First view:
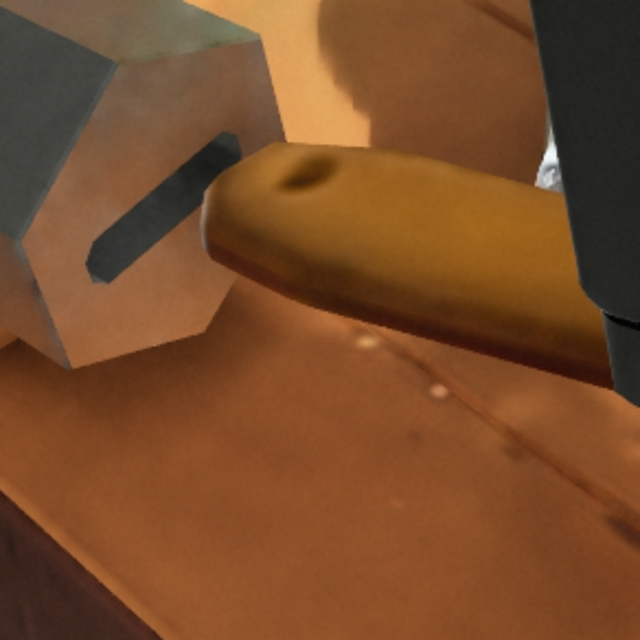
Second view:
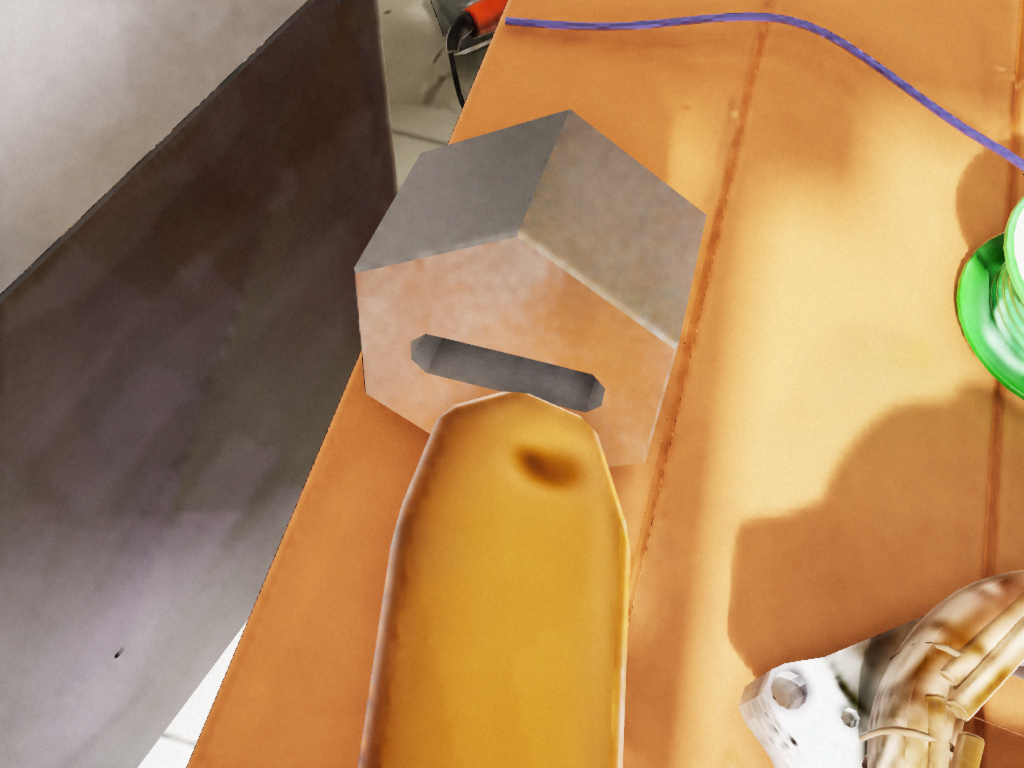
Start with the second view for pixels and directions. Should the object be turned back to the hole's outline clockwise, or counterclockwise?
counterclockwise
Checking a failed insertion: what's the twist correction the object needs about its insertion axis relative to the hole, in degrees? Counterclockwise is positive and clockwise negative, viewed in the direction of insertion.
10°
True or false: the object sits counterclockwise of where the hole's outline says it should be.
False.
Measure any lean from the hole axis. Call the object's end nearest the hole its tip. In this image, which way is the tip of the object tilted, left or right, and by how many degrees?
Left, 9 degrees
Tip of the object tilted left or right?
Left
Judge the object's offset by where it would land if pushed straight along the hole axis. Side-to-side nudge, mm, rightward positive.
-4.7 mm
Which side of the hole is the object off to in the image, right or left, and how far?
Right, 4.7 mm
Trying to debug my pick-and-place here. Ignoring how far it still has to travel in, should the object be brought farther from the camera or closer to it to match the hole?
Farther
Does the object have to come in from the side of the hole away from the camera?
No
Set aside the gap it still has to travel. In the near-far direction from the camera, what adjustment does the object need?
Move it farther from the camera.
